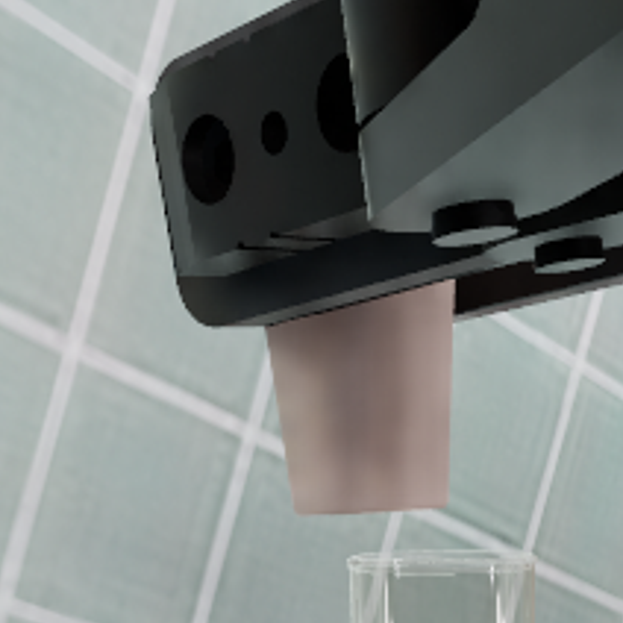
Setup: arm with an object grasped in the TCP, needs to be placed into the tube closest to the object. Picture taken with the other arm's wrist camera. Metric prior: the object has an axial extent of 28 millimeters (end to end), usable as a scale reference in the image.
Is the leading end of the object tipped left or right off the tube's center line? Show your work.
Leading end at x=371, y=512
10 mm back along its center line: x=364, y=407
If it were straight, that would be at x=368, y=407
The difference has a component of 4.2 px left
At about 10.22 px/mm, that's 4.2 / 10.22 = 0.4 mm
Its rear end leans asin(0.4 / 10) = 2° that way, so its leading end points right
Answer: Right

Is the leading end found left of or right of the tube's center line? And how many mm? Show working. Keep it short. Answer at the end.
Leading end at x=371, y=512, tube at x=442, y=555
Gap along the axis ≈ 4.5 mm
Pushed straight in, it lands at x=372, y=558
Its miss has a component of 69.4 px left
Scale that way ≈ 9.85 px/mm
Offset = 69.4 / 9.85 = 7.0 mm
Answer: Left, 7.0 mm
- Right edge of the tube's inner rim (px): x=524, y=554
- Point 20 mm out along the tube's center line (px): x=439, y=349
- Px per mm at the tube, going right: 9.7
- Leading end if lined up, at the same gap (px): x=441, y=511
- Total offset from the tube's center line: 7.6 mm
